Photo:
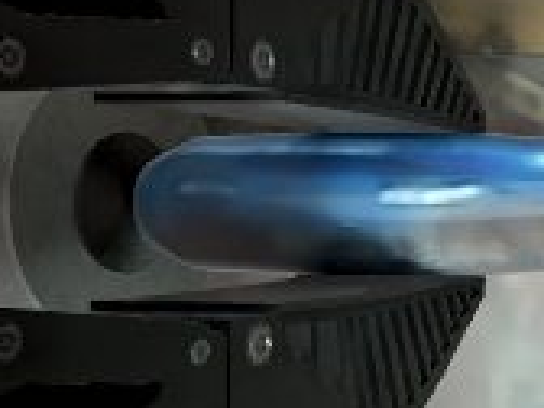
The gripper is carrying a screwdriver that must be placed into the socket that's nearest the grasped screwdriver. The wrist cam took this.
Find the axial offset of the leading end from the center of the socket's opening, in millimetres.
9 mm
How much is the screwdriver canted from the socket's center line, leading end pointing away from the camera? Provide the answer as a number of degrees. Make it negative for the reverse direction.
-2.4
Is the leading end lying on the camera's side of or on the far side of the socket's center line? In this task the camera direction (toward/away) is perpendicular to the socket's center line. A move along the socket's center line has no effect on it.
camera's side
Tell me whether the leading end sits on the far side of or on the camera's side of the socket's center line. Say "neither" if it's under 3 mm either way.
camera's side
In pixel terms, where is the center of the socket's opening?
(128,202)
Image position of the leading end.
(156,202)
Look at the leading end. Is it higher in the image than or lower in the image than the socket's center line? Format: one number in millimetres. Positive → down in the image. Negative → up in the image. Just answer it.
0
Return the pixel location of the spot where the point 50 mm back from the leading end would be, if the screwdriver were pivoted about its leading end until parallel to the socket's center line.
(429,205)
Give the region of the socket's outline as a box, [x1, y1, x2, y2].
[72, 131, 178, 274]
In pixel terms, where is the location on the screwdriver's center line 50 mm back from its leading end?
(435,206)
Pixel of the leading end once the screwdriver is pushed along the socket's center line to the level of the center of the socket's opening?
(110,201)
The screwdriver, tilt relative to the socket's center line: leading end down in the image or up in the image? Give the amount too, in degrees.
up, 0.2°
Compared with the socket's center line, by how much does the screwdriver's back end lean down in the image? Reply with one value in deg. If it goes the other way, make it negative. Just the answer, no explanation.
0.2
